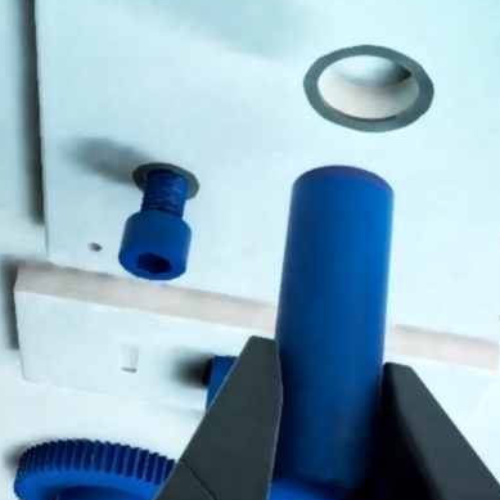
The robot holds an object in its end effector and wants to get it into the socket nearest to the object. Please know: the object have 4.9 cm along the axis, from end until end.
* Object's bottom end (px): (343, 192)
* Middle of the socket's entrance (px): (368, 90)
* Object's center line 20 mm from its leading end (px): (332, 306)
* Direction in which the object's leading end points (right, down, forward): [0.10, -0.87, 0.48]
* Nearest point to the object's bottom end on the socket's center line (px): (357, 205)
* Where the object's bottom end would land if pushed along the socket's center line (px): (355, 75)

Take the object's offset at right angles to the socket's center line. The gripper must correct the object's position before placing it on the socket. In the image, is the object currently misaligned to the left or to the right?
To the left

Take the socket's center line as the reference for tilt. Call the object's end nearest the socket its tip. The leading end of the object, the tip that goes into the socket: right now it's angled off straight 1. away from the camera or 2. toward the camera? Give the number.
2

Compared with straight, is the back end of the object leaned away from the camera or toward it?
Away from the camera

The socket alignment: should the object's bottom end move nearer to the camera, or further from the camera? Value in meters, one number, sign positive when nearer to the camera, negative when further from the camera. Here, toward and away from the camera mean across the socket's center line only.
-0.0034

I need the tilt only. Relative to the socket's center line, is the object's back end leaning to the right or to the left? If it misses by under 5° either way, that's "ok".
ok

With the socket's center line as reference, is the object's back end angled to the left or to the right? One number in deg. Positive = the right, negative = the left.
0
